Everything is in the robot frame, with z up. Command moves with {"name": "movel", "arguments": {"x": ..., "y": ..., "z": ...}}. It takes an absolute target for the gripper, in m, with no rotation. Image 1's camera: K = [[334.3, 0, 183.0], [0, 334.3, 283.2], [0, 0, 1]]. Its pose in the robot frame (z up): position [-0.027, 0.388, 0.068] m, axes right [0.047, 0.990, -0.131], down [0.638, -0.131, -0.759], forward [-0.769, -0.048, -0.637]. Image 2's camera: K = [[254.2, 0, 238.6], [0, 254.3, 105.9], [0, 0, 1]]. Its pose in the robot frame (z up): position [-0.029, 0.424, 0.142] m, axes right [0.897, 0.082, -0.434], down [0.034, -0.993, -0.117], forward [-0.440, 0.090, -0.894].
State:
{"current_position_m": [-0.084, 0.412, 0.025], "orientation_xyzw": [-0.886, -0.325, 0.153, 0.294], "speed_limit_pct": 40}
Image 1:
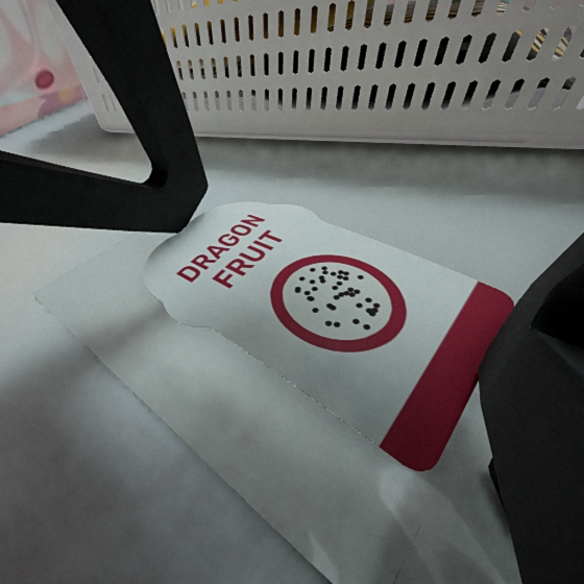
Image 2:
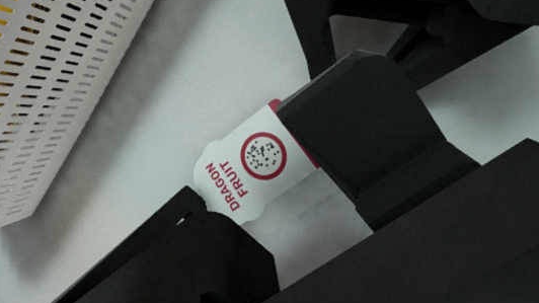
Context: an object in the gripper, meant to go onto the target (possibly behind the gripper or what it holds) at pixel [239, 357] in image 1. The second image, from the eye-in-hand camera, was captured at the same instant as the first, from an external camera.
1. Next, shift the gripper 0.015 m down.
{"name": "movel", "arguments": {"x": -0.084, "y": 0.412, "z": 0.010}}
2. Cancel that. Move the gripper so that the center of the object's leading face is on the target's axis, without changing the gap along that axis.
{"name": "movel", "arguments": {"x": -0.082, "y": 0.401, "z": 0.025}}
